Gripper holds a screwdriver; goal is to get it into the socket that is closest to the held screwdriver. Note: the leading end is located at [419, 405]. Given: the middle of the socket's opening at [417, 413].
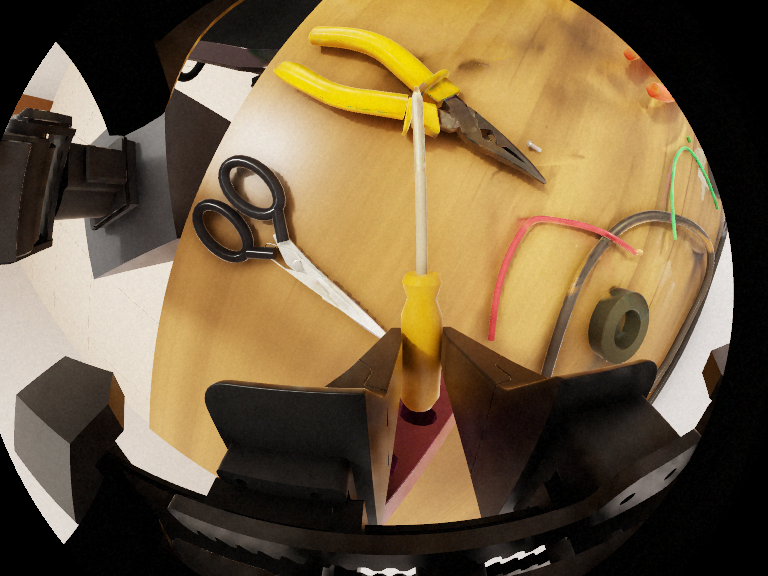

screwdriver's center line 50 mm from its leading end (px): [421, 295]
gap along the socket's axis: 10.3 mm
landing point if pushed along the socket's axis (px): [413, 423]

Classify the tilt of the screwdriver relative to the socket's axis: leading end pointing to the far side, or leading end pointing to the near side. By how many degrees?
far side, 5°

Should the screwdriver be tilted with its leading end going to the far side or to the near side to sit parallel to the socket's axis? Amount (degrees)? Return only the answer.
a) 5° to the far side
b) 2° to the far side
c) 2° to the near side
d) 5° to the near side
d

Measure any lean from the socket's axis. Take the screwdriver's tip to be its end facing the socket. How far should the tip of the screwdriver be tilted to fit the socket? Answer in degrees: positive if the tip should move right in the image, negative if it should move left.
-11°

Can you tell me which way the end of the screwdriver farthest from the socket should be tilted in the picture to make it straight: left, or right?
Right

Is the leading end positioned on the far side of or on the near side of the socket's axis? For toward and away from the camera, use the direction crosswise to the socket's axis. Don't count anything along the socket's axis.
near side

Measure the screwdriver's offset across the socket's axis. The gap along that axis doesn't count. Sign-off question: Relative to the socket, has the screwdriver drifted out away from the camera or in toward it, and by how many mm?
In toward the camera, 8.4 mm
